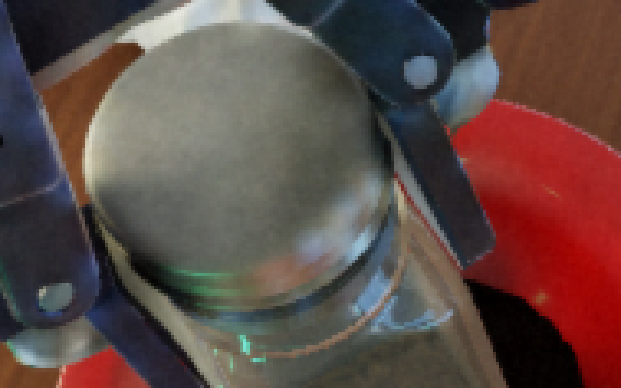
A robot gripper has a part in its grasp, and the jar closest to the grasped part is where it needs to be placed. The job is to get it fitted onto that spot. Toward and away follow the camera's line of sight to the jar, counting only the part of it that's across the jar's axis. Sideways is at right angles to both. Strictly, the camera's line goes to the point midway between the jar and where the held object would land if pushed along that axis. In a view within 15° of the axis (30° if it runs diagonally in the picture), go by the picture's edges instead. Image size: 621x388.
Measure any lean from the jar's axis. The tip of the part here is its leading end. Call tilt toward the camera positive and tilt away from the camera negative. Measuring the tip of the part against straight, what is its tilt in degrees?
-4°
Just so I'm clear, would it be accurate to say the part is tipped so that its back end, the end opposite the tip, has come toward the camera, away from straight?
Yes
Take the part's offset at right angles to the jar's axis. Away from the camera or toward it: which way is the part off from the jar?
away
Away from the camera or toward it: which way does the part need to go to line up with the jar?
toward
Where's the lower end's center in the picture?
(246, 176)
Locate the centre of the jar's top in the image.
(256, 198)
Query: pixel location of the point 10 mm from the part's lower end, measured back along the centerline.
(225, 146)
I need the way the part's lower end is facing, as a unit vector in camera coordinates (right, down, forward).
[0.24, 0.50, 0.83]
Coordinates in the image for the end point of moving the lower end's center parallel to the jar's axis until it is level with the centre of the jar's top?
(249, 181)
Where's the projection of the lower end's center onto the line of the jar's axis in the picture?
(253, 193)
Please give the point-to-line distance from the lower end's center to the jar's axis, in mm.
3.6 mm
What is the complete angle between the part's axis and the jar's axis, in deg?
4°
